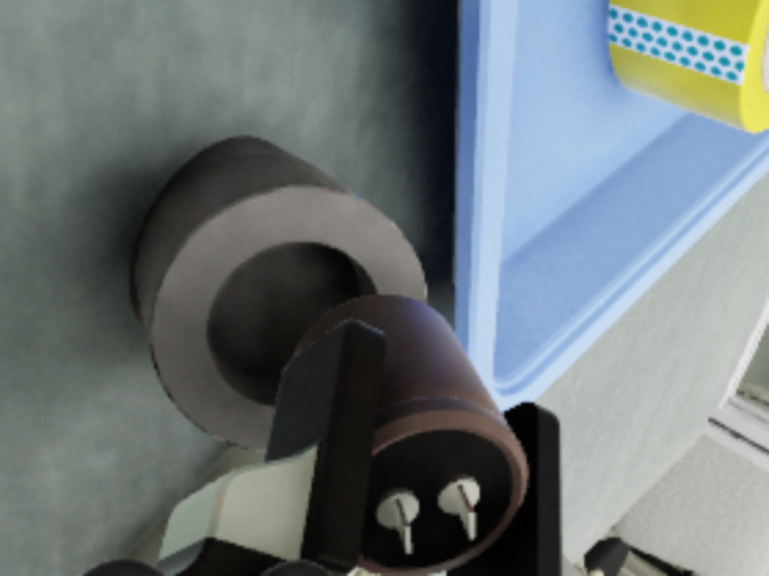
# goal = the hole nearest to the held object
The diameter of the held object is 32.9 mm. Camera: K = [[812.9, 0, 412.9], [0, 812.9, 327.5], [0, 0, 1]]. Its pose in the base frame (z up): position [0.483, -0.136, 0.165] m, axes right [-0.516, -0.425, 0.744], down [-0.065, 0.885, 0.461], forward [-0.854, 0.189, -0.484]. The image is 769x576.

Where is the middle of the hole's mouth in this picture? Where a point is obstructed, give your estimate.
[297, 327]
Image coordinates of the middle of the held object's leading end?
[374, 367]
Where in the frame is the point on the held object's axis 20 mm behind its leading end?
[399, 430]
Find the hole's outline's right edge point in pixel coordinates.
[381, 315]
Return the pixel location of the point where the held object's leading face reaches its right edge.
[456, 359]
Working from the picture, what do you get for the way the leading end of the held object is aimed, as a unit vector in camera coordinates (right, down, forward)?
[-0.25, -0.49, 0.83]
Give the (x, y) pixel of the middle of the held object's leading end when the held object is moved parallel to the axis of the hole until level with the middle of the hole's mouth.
[358, 347]
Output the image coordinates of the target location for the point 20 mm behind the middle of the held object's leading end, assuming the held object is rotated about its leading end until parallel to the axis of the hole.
[412, 414]
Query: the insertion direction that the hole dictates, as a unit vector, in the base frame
[-0.52, 0.00, -0.85]
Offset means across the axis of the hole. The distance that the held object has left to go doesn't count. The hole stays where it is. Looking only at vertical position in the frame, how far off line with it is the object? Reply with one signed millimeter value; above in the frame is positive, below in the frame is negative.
-6 mm
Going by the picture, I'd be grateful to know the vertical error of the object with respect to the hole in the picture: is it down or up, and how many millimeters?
Down, 6 mm
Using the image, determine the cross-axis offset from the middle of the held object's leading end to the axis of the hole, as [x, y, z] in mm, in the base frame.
[11.7, 0.0, -7.2]
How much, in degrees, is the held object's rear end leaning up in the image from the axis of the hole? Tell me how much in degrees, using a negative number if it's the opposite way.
-8
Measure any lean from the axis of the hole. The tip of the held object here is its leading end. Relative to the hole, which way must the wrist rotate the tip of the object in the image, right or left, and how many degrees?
Left, 7 degrees
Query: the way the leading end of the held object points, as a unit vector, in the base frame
[-0.55, -0.17, -0.82]
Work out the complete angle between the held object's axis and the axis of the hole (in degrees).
10
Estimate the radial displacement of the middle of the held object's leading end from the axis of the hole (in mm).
14
